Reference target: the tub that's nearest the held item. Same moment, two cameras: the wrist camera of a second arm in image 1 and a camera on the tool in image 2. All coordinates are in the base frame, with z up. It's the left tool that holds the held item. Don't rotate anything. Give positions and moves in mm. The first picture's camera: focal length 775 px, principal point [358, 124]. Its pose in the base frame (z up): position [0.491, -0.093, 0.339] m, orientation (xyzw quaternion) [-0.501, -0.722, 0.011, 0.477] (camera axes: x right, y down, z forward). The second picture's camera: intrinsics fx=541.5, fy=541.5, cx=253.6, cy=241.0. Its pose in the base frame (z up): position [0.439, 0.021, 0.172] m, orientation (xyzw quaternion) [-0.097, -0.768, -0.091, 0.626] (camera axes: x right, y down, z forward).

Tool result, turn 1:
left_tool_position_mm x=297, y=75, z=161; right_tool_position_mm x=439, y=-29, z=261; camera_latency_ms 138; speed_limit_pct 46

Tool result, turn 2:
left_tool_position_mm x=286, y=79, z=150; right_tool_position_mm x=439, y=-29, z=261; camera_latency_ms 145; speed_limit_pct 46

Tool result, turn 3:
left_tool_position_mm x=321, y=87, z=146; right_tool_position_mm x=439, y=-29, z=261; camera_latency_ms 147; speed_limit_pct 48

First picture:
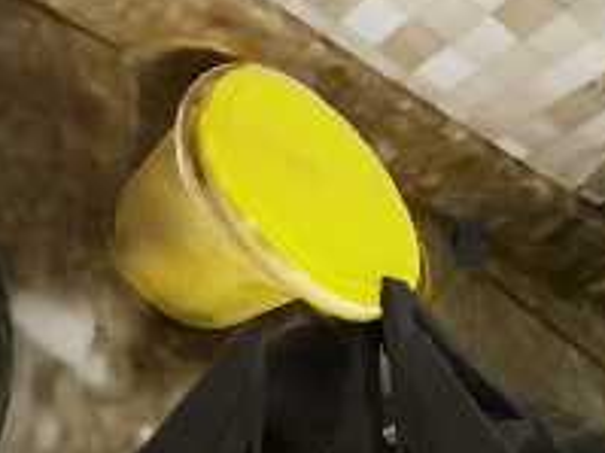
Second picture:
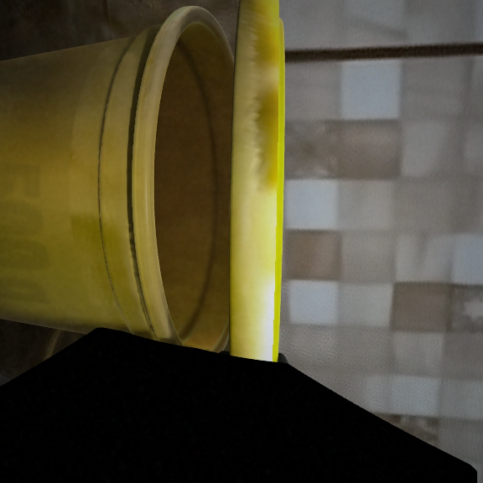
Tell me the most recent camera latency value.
147 ms
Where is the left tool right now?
x=321, y=87, z=146
